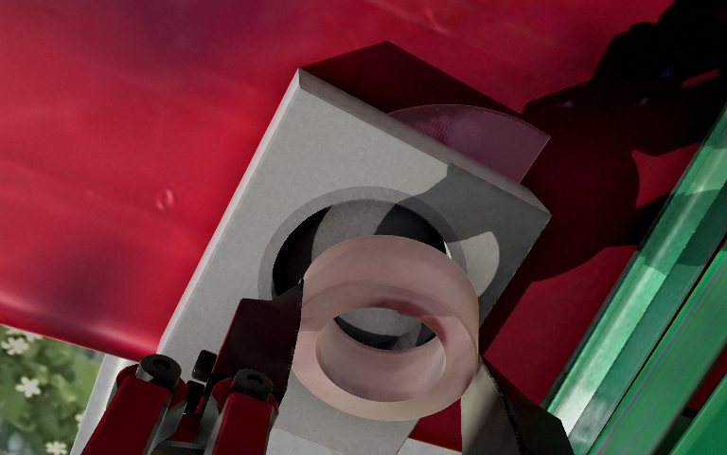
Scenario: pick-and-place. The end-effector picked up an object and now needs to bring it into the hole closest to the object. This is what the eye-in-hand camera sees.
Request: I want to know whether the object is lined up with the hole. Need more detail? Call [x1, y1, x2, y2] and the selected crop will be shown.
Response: [150, 0, 590, 440]
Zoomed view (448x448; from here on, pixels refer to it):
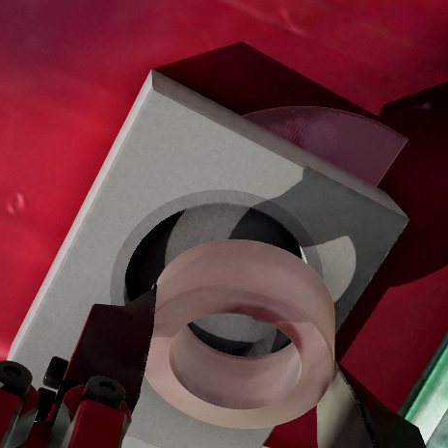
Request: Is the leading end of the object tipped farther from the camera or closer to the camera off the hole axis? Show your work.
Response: Leading end at [242, 312]
10 mm back along its center line: [238, 342]
If it were straight, that would be at [248, 333]
The difference has a component of 7.9 px farther from the camera
At about 4.01 px/mm, that's 7.9 / 4.01 = 2.0 mm
Its rear end leans asin(2.0 / 10) = 12° that way, so its leading end points closer to the camera
Answer: closer
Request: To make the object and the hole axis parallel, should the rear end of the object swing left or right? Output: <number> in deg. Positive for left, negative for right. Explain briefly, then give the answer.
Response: Leading end at [242, 312]
10 mm back along its center line: [238, 342]
If it were straight, that would be at [248, 333]
The difference has a component of 11.8 px left
At about 4.57 px/mm, that's 11.8 / 4.57 = 2.6 mm
Its rear end leans asin(2.6 / 10) = 15° that way, so its leading end points right
Answer: -15
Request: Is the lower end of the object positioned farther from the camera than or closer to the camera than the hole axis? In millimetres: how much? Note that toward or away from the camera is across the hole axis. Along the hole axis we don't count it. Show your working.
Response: Leading end at [242, 312], hole at [217, 291]
Gap along the axis ≈ 11.2 mm
Pushed straight in, it lands at [237, 291]
Its miss has a component of 3.9 px farther from the camera
Scale that way ≈ 3.71 px/mm
Offset = 3.9 / 3.71 = 1.1 mm
Answer: farther, 1.1 mm
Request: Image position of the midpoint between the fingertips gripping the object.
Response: [238, 328]
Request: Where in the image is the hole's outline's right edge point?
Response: [309, 270]
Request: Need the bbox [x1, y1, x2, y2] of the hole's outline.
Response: [124, 203, 310, 372]
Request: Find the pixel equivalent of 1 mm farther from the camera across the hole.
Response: 3.7
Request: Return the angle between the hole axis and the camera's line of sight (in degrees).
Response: 26°
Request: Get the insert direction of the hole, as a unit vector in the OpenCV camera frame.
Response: [-0.09, -0.36, 0.93]
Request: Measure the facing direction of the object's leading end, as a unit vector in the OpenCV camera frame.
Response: [0.13, -0.58, 0.81]
